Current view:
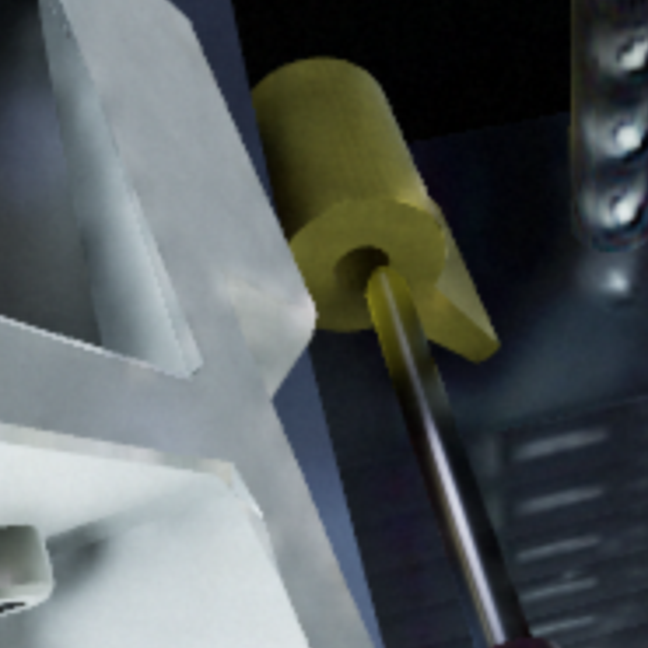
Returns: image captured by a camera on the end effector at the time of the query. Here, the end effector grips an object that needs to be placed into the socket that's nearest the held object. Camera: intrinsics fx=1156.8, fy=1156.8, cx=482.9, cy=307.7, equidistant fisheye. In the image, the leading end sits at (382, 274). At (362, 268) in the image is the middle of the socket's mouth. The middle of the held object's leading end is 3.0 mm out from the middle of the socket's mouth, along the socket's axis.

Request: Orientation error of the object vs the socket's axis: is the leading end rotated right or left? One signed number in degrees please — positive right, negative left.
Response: +1
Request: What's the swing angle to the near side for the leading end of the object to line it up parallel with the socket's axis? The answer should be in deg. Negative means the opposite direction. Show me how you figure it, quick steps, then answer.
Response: If it were straight, the object would be seen about 45° from end-on
It's seen about 39° from end-on
Its rear end leans 45 - 39 = 6° to the near side, so its leading end points to the far side
=> +6
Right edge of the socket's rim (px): (389, 258)
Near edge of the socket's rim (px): (354, 248)
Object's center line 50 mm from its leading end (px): (444, 464)
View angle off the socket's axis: 45°
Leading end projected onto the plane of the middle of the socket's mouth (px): (378, 263)
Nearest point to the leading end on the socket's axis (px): (365, 279)
